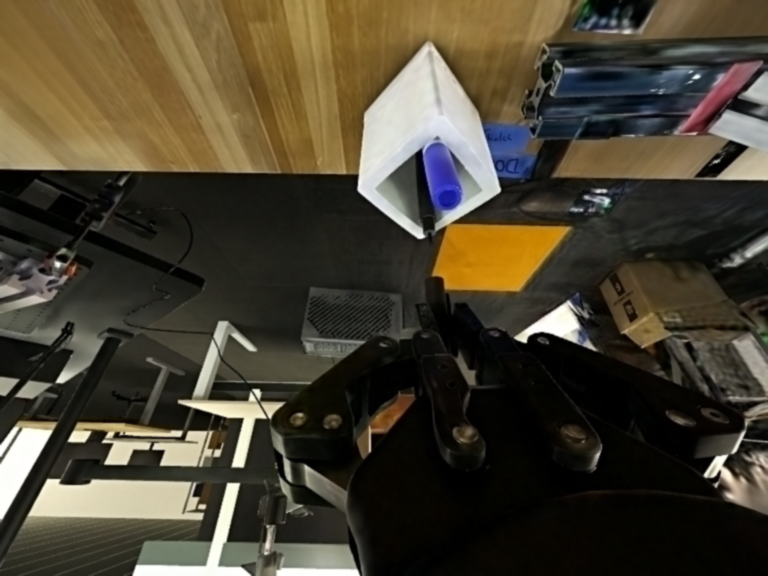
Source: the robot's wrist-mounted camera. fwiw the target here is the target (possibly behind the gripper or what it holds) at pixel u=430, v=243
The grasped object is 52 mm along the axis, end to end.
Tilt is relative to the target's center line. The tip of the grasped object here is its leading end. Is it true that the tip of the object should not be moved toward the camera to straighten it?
Yes
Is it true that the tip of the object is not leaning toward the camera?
No
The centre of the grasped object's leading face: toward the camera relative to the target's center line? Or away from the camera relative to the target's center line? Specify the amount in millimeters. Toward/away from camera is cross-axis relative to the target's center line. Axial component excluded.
0 mm
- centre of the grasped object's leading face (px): (433, 280)
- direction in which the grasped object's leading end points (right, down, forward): [-0.02, -0.92, 0.39]
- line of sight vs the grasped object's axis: 66°
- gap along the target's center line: 30 mm
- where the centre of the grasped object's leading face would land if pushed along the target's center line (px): (430, 244)
